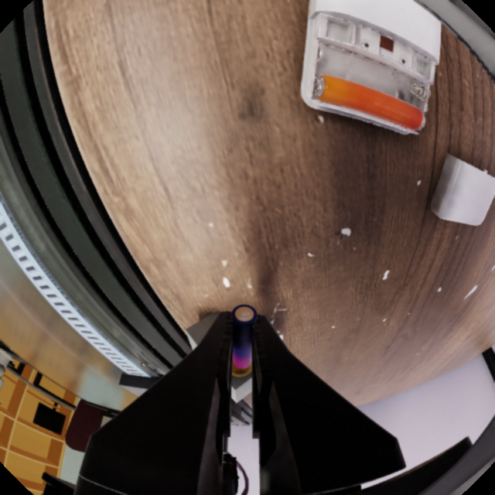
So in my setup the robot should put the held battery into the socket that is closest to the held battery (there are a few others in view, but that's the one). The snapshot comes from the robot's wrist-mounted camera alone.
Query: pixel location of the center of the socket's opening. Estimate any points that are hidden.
(239, 363)
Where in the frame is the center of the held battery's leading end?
(242, 360)
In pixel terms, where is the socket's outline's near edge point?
(239, 374)
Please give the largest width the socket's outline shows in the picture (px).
23 px
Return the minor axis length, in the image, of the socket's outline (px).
20 px
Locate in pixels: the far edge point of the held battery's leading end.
(242, 352)
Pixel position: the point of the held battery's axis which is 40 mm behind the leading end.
(244, 318)
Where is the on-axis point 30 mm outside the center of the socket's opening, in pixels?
(238, 339)
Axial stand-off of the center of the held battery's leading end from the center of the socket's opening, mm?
9.7 mm
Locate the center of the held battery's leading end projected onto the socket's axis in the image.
(239, 357)
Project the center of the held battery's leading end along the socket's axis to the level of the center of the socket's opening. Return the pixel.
(242, 367)
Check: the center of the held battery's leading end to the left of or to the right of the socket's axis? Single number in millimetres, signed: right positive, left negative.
1.5
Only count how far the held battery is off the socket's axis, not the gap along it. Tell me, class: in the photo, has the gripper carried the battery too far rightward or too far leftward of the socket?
It has carried it too far rightward.
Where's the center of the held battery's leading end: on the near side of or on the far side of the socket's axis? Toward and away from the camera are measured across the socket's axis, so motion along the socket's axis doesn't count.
Near side
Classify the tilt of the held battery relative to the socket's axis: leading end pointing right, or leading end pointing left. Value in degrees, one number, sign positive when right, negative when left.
-1
